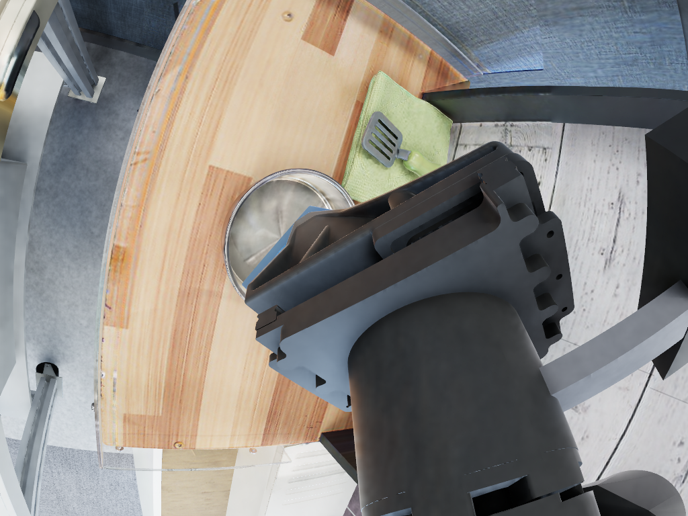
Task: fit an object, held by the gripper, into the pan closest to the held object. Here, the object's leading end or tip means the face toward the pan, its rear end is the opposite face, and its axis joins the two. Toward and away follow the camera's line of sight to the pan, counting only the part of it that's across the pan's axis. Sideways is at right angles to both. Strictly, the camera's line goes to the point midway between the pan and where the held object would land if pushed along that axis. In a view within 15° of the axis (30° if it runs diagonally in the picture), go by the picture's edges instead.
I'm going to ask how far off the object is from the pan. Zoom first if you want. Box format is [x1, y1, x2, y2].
[100, 50, 450, 400]
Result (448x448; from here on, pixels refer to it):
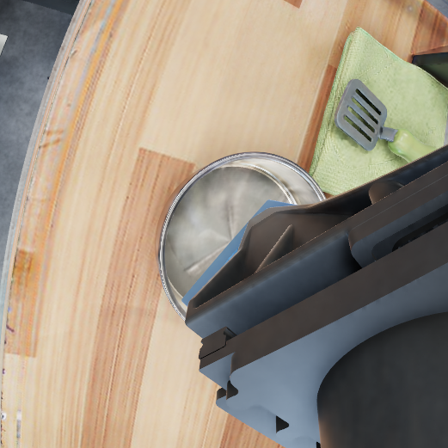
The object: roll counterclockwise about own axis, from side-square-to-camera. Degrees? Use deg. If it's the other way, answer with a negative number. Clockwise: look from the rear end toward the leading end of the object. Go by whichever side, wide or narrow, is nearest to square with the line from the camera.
-15
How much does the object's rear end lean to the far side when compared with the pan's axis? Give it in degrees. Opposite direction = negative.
+1
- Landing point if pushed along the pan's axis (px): (230, 260)
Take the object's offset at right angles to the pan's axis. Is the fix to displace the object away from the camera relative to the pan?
Yes
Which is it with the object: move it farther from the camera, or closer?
Move it farther from the camera, 10.0 mm.
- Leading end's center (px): (245, 268)
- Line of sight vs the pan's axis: 28°
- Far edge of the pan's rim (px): (321, 284)
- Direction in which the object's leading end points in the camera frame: [-0.56, -0.22, 0.80]
